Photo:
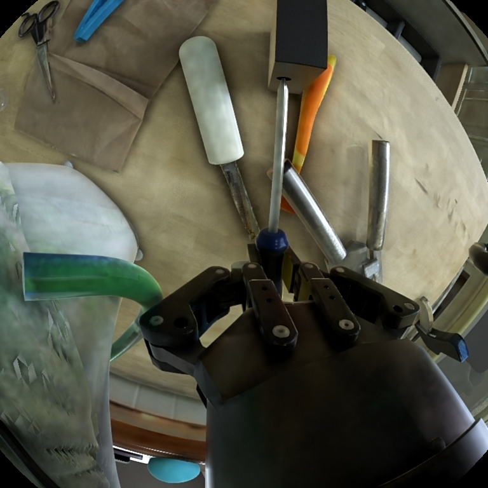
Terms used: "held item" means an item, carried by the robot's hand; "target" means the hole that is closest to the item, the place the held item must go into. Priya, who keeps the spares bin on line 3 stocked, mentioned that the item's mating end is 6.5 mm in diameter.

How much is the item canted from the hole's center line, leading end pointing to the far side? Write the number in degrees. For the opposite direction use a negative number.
-1
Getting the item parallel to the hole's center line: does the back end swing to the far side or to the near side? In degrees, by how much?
near side, 1°
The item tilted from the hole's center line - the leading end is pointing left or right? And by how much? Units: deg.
left, 1°
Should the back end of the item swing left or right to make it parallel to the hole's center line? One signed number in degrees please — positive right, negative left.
-1
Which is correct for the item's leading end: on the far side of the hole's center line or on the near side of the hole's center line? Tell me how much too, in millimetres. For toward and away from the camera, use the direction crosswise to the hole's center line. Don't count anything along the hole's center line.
Hard to tell from this view: somewhere between 17.0 mm to the near side and 6.0 mm to the near side. A closer look or another angle would help.
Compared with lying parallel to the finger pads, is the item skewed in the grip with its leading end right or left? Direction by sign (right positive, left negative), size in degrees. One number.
-1
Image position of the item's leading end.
(283, 78)
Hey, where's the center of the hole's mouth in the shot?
(283, 78)
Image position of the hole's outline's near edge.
(284, 76)
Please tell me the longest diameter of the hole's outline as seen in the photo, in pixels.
15 px
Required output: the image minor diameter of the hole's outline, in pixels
4 px
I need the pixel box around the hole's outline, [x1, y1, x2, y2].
[276, 76, 291, 80]
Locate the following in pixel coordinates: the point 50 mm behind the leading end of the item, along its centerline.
(279, 157)
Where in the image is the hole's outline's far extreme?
(283, 80)
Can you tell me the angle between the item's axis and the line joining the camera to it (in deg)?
75°
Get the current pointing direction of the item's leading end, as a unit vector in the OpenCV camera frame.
[0.03, -0.88, -0.47]
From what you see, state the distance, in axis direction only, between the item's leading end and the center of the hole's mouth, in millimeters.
2.5 mm
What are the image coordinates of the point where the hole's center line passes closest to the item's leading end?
(283, 82)
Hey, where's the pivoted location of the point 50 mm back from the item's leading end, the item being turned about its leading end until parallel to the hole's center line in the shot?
(278, 157)
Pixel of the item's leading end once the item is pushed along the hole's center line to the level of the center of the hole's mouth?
(283, 74)
